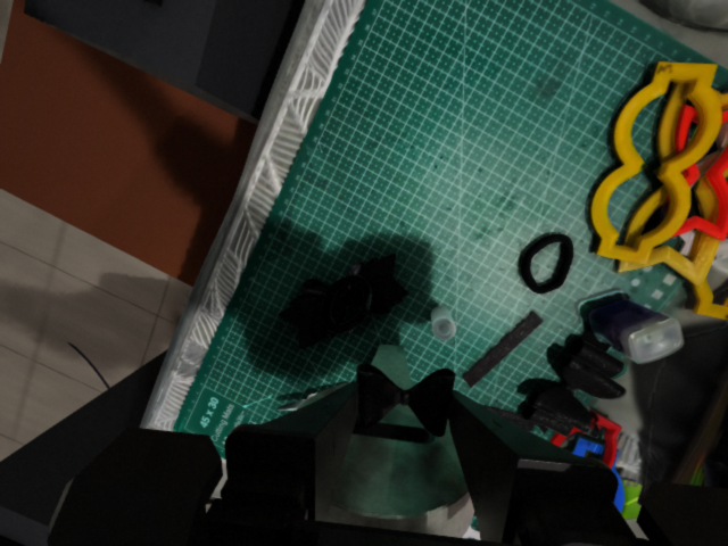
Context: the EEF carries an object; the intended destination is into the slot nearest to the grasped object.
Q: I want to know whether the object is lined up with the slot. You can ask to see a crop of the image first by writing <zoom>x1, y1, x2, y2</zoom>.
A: <zoom>310, 300, 540, 530</zoom>
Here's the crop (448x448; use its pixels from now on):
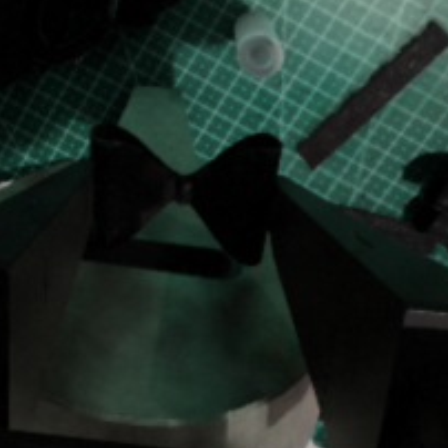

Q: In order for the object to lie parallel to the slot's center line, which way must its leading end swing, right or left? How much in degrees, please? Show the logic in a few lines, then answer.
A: Leading end at [176, 248]
30 mm back along its center line: [184, 149]
If it were straight, that would be at [185, 146]
The difference has a component of 0.0 px left
At about 3.96 px/mm, that's 0.0 / 3.96 = 0.0 mm
Its rear end leans asin(0.0 / 30) = 0° that way
Answer: 0°

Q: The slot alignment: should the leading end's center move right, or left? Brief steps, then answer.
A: Leading end at [176, 248], slot at [139, 253]
Gap along the axis ≈ 3.1 mm
Pushed straight in, it lands at [175, 258]
Its miss has a component of 36.4 px right
Scale that way ≈ 3.77 px/mm
Offset = 36.4 / 3.77 = 9.7 mm
Answer: left

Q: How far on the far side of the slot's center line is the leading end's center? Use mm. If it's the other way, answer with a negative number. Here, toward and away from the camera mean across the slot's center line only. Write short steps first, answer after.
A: Leading end at [176, 248], slot at [139, 253]
Gap along the axis ≈ 3.1 mm
Pushed straight in, it lands at [175, 258]
Its miss has a component of 0.4 px closer to the camera
Scale that way ≈ 2.48 px/mm
Offset = 0.4 / 2.48 = 0.2 mm
Answer: -0.2

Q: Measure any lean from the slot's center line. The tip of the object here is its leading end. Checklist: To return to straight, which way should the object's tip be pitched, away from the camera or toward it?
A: The tip should be pitched 3° toward the camera.

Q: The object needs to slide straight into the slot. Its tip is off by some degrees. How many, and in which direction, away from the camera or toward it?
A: 3 degrees, away from the camera.

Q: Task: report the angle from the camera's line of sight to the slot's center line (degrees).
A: 53

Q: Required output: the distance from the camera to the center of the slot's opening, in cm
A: 19.9 cm

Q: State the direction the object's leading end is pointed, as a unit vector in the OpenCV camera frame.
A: [-0.04, 0.96, 0.27]

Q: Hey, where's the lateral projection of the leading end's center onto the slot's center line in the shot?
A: [140, 243]
